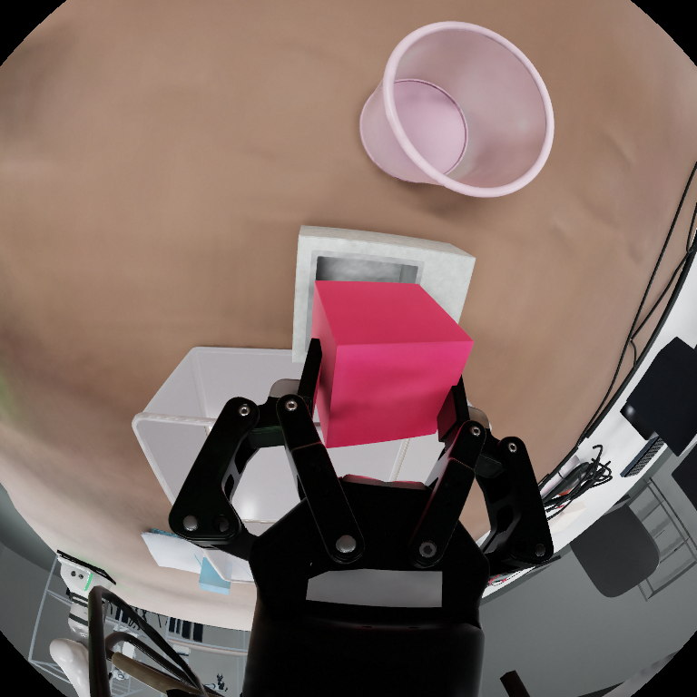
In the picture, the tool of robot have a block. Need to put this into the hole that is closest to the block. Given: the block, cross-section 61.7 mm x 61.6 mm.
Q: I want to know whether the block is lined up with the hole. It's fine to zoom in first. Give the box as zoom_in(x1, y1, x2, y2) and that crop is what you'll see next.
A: zoom_in(230, 210, 490, 470)
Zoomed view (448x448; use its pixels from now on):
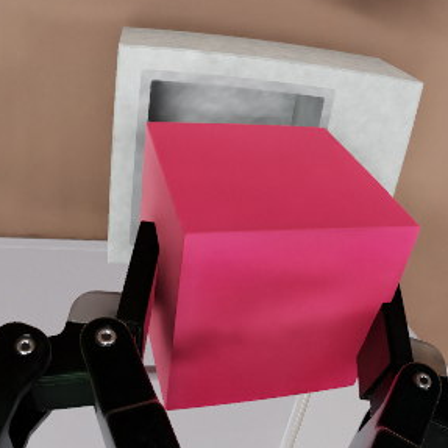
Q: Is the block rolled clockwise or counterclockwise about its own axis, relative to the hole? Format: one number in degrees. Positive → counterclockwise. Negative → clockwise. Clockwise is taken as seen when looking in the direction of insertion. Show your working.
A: Across its leading end, its midline runs from (140, 206) to (307, 203)
Matched to the hole, that would run from (140, 204) to (306, 204)
So it's rolled about 1° counterclockwise
So: 1
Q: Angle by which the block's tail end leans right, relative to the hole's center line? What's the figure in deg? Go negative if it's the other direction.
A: 5
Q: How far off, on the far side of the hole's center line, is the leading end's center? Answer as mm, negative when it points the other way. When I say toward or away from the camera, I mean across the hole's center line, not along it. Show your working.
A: Leading end at (227, 204), hole at (228, 169)
Gap along the axis ≈ 20.0 mm
Pushed straight in, it lands at (219, 180)
Its miss has a component of 7.8 px away from the camera
Scale that way ≈ 2.36 px/mm
Offset = 7.8 / 2.36 = 3.3 mm
So: 3.3
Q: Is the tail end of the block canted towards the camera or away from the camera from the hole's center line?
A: Away
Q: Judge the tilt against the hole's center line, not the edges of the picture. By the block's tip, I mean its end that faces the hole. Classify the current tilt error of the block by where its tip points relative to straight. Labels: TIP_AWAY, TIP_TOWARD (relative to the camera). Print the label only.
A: TIP_TOWARD
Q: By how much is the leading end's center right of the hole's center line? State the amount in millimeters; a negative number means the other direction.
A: -4.7
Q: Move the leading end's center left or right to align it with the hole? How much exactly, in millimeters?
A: Right, 4.7 mm
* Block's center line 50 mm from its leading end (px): (273, 297)
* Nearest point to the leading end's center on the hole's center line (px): (237, 192)
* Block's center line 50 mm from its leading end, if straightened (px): (254, 287)
